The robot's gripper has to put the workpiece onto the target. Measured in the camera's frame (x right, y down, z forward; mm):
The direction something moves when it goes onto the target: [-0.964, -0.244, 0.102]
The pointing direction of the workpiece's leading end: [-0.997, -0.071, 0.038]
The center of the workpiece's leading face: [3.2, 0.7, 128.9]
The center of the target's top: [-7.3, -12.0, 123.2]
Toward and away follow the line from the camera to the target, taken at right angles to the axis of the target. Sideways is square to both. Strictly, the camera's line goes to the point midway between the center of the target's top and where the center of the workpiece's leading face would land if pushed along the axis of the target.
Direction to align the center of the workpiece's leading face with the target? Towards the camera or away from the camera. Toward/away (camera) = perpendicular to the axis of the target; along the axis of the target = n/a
towards

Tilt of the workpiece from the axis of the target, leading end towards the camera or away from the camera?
towards

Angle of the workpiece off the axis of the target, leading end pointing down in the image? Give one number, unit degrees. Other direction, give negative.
10

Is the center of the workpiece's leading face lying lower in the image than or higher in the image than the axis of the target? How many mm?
lower, 10 mm
